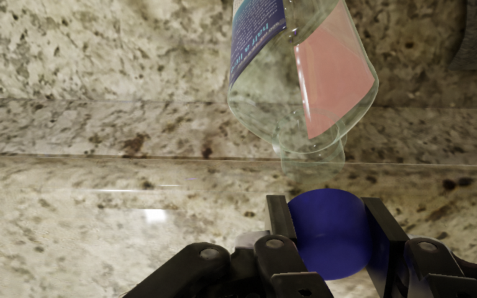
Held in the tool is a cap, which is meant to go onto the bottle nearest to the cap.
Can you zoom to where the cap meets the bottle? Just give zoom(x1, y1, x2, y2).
zoom(210, 108, 400, 298)
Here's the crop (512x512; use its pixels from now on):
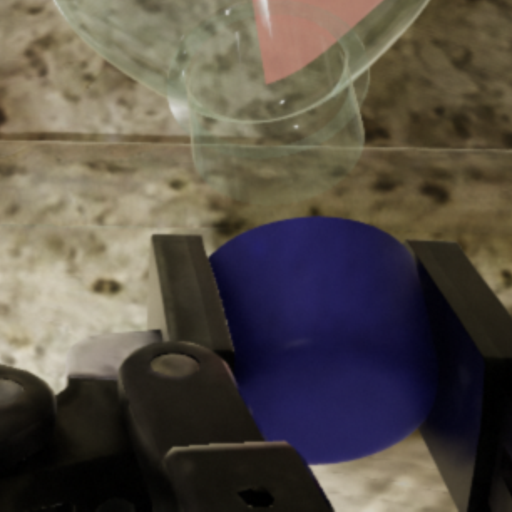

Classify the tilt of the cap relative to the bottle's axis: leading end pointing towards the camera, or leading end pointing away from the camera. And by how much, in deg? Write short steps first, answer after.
If it were straight, the cap would be seen about 51° from end-on
It's seen about 52° from end-on
Its tail end leans 52 - 51 = 1° away from the camera, so its leading end points towards the camera
Answer: Towards, 1°

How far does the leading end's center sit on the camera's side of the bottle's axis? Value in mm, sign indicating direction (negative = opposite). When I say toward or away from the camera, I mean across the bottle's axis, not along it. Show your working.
Leading end at [303, 289], bottle at [277, 145]
Gap along the axis ≈ 21.1 mm
Pushed straight on, it lands at [285, 182]
Its miss has a component of 37.8 px away from the camera
Scale that way ≈ 4.71 px/mm
Offset = 37.8 / 4.71 = 8.0 mm
Answer: -8.0

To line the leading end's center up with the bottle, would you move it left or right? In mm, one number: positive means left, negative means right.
0.3

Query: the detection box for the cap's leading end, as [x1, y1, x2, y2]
[191, 214, 417, 356]

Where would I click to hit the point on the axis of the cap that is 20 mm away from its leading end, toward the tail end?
[323, 414]

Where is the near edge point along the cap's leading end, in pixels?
[291, 216]

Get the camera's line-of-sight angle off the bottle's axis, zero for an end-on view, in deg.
44°

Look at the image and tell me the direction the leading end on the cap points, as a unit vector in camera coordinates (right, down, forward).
[0.01, -0.68, 0.73]

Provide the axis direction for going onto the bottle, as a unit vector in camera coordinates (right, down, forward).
[0.01, -0.66, 0.75]

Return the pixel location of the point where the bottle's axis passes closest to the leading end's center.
[295, 252]

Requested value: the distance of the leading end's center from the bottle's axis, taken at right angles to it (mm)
8.0 mm
